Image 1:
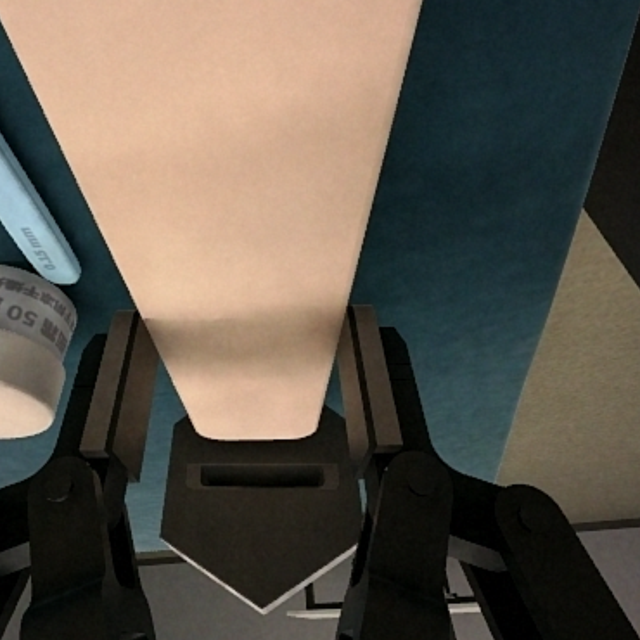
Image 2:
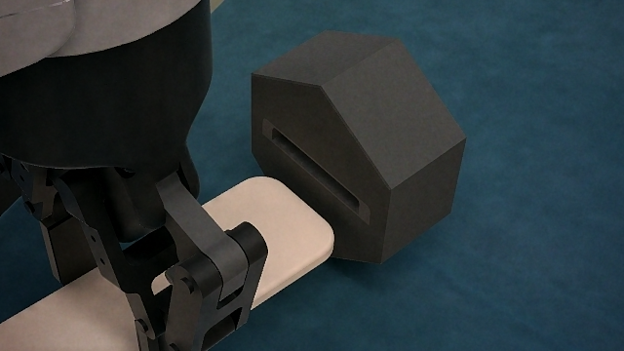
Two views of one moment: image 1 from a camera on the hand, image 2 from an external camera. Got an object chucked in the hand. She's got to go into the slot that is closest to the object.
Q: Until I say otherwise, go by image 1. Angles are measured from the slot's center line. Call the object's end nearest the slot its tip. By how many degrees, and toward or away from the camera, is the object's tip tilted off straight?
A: 4 degrees, away from the camera.

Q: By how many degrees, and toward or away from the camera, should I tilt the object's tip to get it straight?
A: 4 degrees, toward the camera.

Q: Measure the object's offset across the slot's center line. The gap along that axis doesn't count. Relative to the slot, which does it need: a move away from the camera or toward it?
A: toward

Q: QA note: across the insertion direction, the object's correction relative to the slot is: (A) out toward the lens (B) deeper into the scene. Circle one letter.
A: A

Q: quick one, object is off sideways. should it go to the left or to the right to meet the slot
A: to the right
